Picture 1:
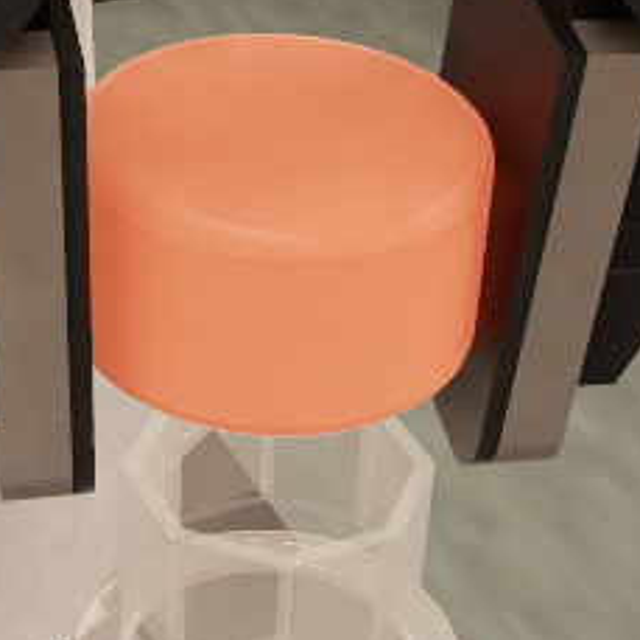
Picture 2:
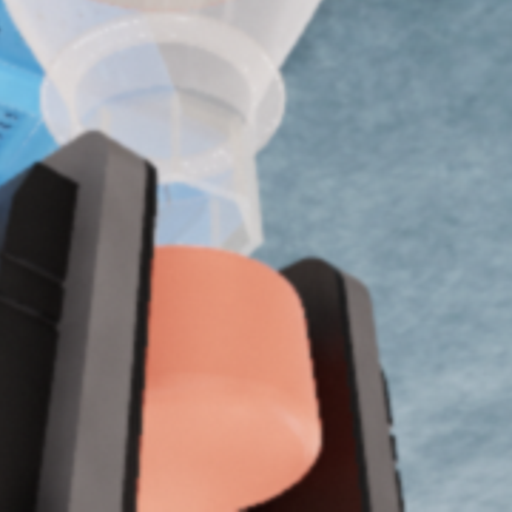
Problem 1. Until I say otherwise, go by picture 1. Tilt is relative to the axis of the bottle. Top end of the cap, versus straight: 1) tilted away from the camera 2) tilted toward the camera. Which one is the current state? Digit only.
1

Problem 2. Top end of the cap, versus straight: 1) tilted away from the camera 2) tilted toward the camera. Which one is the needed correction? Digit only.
2

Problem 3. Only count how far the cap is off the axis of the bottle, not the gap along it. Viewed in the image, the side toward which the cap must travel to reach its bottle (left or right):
Right

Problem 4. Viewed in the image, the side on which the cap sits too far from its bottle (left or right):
Left

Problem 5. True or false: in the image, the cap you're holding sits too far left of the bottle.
True

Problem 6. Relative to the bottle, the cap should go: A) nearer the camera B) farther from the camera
A

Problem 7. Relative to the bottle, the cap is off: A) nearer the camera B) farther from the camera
B
